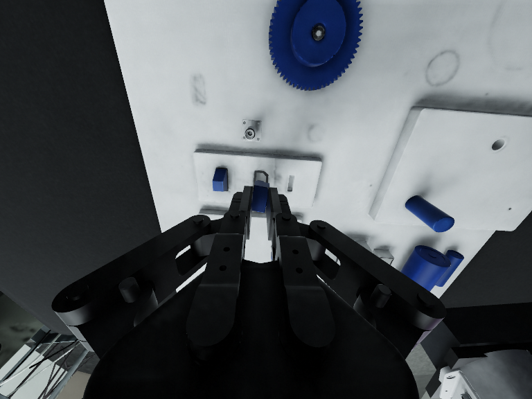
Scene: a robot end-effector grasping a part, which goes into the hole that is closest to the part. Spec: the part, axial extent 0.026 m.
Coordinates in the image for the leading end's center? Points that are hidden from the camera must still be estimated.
[260, 190]
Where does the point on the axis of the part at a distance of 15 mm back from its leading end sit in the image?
[259, 195]
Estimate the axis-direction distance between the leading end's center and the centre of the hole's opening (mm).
13
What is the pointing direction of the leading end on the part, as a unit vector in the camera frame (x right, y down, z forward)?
[0.00, -0.33, 0.94]
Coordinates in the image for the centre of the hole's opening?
[260, 182]
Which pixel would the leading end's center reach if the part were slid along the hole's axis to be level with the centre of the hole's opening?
[260, 184]
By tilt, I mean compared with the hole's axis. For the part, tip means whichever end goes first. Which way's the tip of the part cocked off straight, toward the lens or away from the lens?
Away
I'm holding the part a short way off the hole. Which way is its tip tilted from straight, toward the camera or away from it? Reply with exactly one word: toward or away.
away
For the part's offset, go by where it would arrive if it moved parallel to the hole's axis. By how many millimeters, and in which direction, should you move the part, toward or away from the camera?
2 mm toward the camera
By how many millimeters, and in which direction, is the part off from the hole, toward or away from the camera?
2 mm away from the camera
